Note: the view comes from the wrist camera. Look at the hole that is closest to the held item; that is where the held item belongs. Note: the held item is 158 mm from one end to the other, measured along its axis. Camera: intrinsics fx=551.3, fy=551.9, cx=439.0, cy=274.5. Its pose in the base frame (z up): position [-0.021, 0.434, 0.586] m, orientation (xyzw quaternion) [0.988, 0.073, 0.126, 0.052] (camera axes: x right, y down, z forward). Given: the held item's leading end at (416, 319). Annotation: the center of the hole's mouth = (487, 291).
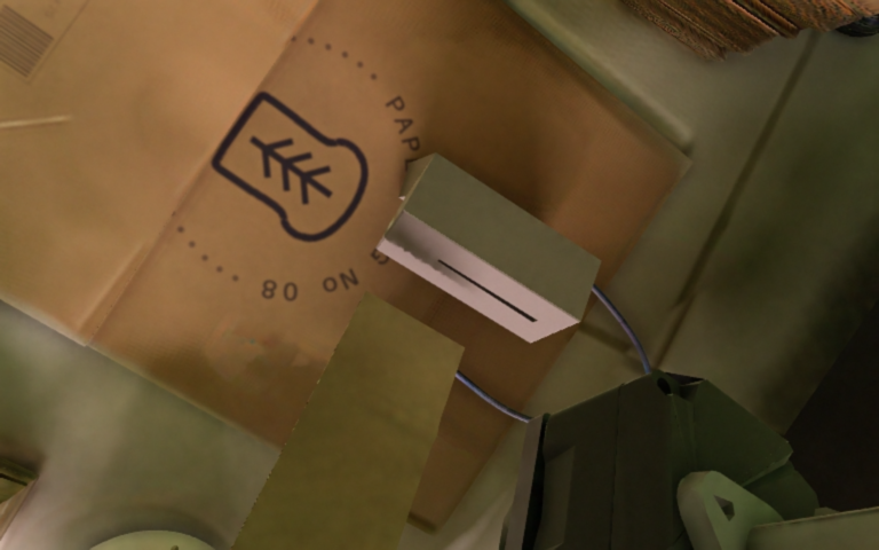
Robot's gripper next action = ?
Swing the held item's tail end 4° left and 15° away from the camera, pivoting on its leading end. Move the held item 21 mm right and 4 mm towards the camera. Then push it straight in.
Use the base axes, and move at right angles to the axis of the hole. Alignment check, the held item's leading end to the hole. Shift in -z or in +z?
+z
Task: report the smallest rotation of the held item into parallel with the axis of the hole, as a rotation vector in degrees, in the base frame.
[14, -6, 1]
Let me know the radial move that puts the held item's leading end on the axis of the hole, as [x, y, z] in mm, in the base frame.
[18.2, -3.6, 9.8]
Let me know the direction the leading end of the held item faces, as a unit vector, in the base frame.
[0.35, 0.66, -0.67]
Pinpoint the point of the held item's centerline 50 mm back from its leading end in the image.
(369, 432)
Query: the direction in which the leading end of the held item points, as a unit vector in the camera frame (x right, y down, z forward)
[0.28, -0.68, 0.68]
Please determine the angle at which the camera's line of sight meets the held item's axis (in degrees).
53°
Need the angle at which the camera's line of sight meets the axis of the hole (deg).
62°
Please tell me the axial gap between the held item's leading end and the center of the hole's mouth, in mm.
22 mm
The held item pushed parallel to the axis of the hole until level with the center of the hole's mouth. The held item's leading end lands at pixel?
(439, 273)
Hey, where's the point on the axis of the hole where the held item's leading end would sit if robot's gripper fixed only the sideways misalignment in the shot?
(466, 339)
